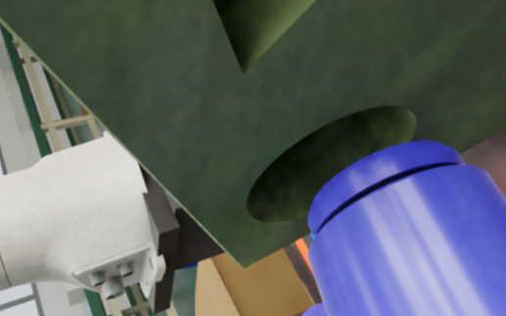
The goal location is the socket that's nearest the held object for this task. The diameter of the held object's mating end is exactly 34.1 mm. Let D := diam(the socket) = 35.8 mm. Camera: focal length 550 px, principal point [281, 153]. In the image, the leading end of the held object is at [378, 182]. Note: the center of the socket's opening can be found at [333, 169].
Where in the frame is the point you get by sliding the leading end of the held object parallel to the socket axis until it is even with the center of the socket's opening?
[353, 142]
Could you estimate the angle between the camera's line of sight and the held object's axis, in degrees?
66
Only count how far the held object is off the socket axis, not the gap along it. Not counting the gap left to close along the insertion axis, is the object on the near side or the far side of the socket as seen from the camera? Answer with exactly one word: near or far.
near
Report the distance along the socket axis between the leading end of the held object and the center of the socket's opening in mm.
9 mm
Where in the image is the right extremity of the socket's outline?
[416, 119]
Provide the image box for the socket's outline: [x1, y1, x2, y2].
[246, 105, 415, 222]
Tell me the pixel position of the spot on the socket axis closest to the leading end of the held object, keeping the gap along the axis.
[356, 207]
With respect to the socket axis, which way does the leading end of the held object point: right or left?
right
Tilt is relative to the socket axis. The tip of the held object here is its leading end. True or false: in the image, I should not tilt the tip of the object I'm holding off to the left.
False
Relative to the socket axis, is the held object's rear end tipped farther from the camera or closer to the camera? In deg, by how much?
5° closer
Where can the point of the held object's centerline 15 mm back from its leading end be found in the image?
[417, 260]
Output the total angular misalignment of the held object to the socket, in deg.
7
